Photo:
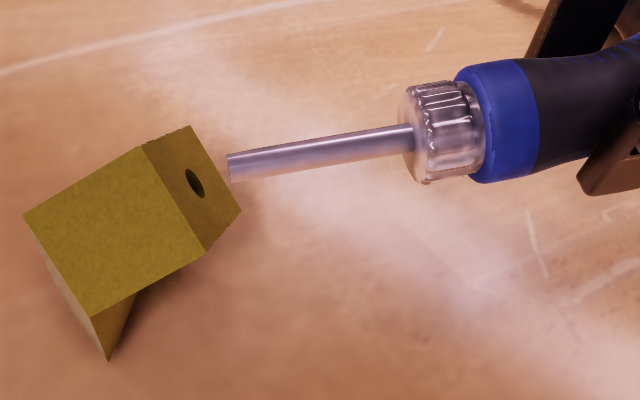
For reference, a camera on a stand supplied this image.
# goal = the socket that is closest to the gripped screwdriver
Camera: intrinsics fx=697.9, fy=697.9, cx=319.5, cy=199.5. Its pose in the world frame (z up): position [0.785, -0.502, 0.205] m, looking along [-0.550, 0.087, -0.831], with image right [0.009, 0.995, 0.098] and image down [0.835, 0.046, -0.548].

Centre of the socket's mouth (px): x=195, y=183
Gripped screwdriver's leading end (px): x=228, y=168
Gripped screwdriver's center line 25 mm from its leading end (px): x=318, y=152
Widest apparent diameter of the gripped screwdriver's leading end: 29 px
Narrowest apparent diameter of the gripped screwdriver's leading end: 1 px
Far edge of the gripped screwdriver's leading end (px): x=227, y=167
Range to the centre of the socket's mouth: 19.5 cm
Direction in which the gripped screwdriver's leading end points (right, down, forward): [-0.97, 0.18, -0.16]
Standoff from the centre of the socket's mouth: 11.1 mm
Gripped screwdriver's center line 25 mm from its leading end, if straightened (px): x=308, y=122
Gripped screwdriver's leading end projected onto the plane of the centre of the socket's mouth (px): x=194, y=188
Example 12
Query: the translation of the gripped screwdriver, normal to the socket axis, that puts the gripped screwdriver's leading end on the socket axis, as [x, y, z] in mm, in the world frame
[-2.6, 0.0, -1.5]
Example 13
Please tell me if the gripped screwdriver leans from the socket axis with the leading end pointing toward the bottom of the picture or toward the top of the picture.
Up
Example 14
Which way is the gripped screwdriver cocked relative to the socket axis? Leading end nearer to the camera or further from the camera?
Nearer
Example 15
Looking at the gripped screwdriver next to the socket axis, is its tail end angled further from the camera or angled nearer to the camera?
Further
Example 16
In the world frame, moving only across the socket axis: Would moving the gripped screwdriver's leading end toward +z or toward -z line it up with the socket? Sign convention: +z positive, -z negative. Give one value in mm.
-1.5
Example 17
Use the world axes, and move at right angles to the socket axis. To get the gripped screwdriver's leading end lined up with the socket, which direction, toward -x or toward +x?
-x
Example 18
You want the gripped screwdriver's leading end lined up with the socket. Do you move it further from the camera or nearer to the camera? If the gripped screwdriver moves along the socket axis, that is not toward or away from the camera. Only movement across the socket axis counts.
Further
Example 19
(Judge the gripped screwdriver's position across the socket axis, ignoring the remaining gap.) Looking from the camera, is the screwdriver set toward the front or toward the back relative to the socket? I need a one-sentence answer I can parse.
It is set toward the front.
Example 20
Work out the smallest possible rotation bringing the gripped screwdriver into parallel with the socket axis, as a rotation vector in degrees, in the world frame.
[26, 6, 5]
